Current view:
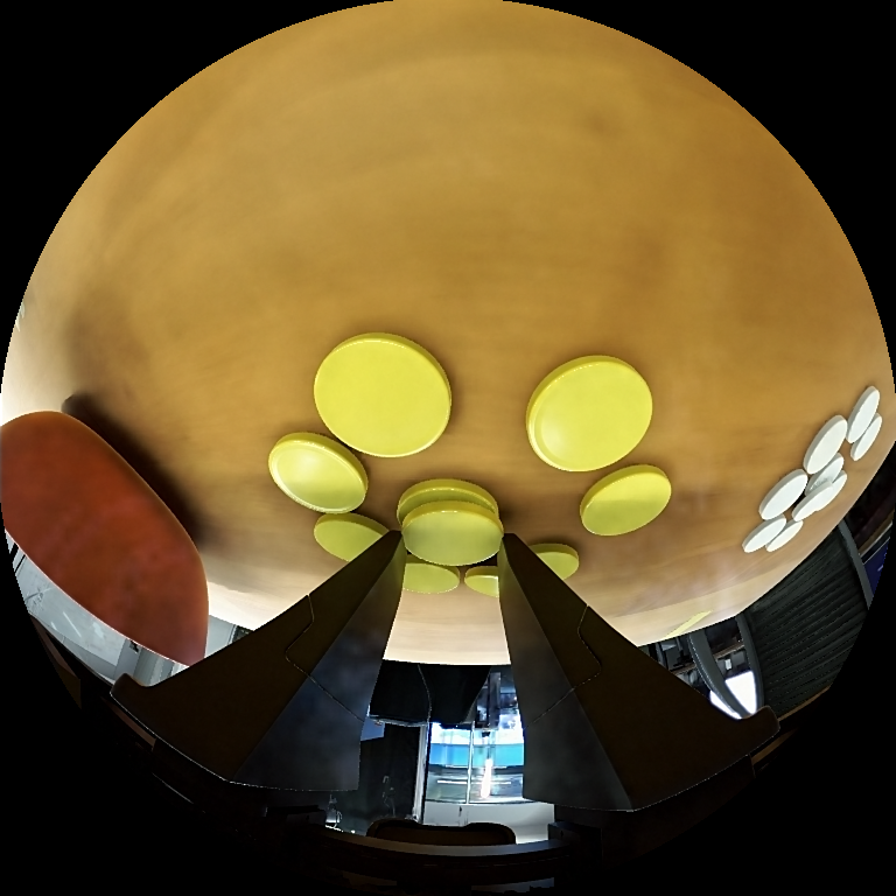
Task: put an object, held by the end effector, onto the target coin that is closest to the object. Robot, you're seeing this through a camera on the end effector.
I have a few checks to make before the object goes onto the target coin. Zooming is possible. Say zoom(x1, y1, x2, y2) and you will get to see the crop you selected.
zoom(350, 420, 550, 620)
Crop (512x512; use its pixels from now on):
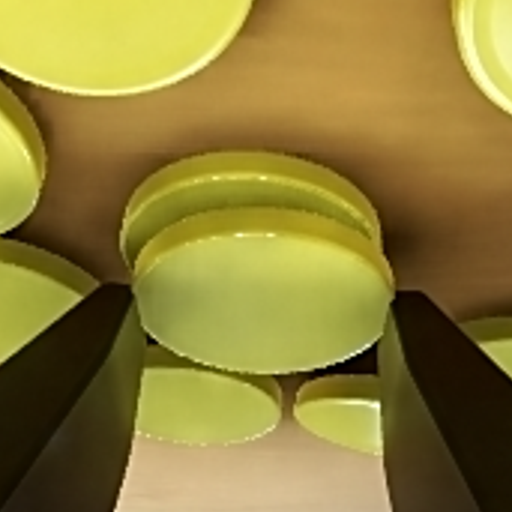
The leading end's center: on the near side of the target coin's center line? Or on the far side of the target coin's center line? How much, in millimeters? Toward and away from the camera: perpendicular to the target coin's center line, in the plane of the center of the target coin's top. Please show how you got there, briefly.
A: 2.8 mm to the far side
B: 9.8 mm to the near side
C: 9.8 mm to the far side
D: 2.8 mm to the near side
Leading end at (263, 285), target coin at (249, 262)
Gap along the axis ≈ 1.1 mm
Pushed straight on, it lands at (263, 277)
Its miss has a component of 14.2 px to the far side
Scale that way ≈ 5.13 px/mm
Offset = 14.2 / 5.13 = 2.8 mm
Answer: A
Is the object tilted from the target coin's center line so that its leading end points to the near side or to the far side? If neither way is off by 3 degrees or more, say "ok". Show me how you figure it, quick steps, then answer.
If it were straight, the object would be seen about 57° from end-on
It's seen about 56° from end-on
Its tail end leans 57 - 56 = 1° to the near side, so its leading end points to the far side
Answer: ok
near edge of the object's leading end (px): (270, 204)
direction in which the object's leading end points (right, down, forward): [0.05, -0.65, 0.76]
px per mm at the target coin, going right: 9.3
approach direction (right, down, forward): [0.06, -0.66, 0.75]
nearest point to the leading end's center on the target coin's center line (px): (248, 270)
